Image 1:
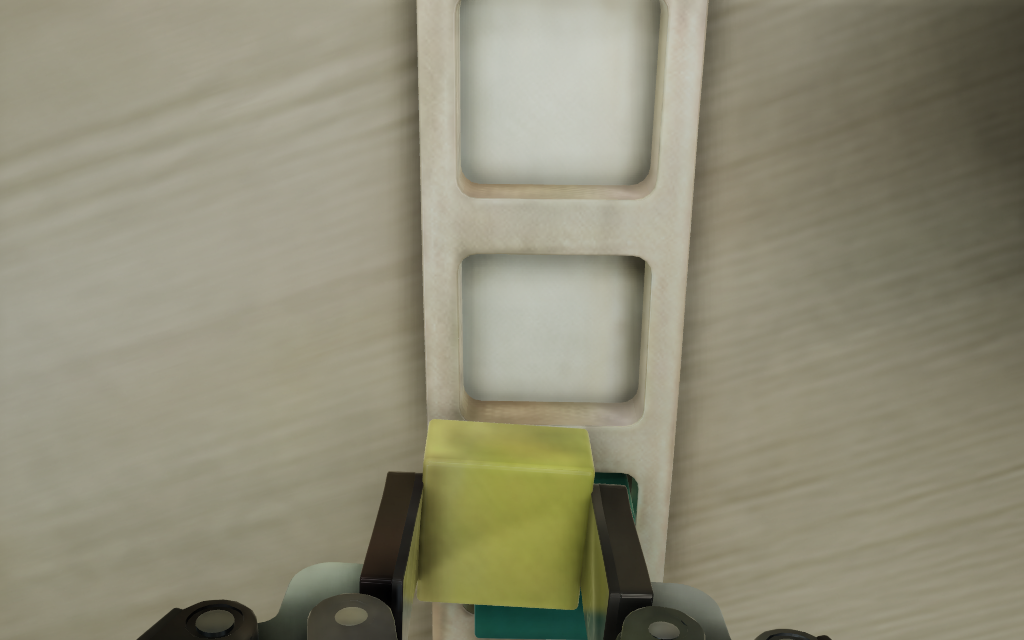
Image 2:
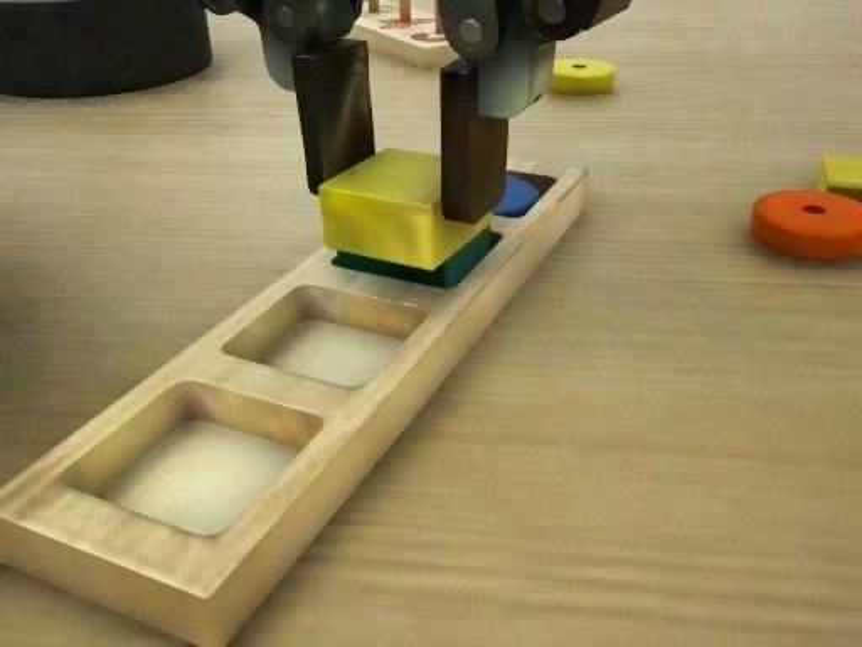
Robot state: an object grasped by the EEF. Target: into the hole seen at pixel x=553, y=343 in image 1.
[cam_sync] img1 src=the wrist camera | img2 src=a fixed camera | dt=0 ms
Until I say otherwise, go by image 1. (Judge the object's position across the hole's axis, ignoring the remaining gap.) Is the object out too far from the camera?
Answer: Yes

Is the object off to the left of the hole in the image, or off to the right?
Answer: It's off to the left.

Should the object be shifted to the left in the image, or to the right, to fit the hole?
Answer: It should be shifted to the right.

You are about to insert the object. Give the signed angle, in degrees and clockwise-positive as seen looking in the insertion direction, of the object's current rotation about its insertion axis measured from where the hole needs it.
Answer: +4°

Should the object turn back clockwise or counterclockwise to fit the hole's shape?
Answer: counterclockwise
